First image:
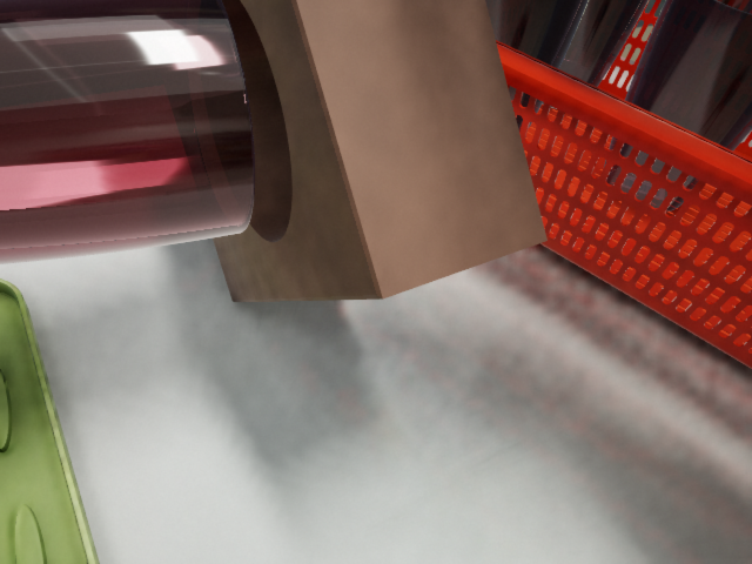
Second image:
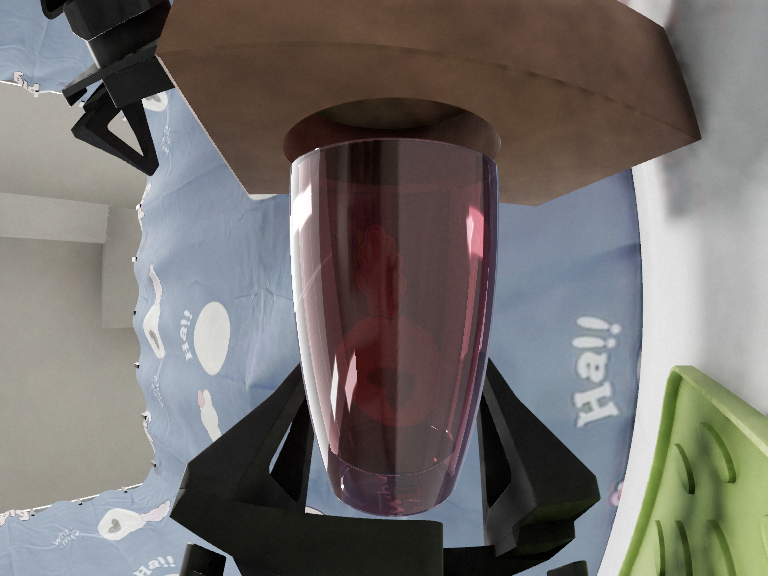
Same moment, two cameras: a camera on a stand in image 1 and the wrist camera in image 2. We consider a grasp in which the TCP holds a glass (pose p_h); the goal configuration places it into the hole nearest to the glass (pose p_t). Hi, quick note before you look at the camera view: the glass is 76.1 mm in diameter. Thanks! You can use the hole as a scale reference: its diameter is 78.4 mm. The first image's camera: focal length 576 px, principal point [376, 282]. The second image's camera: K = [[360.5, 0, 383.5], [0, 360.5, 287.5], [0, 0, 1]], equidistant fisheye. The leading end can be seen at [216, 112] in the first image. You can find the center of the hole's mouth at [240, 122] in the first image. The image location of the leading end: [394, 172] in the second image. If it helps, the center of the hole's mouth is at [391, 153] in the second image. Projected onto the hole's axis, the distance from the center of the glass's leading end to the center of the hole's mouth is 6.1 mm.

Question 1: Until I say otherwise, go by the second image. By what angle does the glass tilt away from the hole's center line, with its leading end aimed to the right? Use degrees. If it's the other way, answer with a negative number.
+1
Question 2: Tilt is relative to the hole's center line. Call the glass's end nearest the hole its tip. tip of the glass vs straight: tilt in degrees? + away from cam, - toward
-5°
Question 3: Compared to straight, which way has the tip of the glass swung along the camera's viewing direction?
Toward the camera
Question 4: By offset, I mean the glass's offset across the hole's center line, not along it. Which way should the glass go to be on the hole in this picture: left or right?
left
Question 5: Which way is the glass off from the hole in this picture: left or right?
right
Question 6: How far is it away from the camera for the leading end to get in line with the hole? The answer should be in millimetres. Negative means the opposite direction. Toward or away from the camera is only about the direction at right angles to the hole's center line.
-4.7
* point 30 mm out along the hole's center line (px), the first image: [142, 139]
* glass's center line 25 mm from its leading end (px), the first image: [131, 120]
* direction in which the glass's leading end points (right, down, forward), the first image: [0.88, -0.21, 0.43]
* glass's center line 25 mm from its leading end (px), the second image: [394, 239]
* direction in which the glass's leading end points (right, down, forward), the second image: [0.00, -1.00, -0.06]
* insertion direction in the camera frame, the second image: [-0.01, -1.00, 0.03]
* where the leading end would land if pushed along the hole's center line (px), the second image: [393, 157]
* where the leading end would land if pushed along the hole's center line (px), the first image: [234, 109]
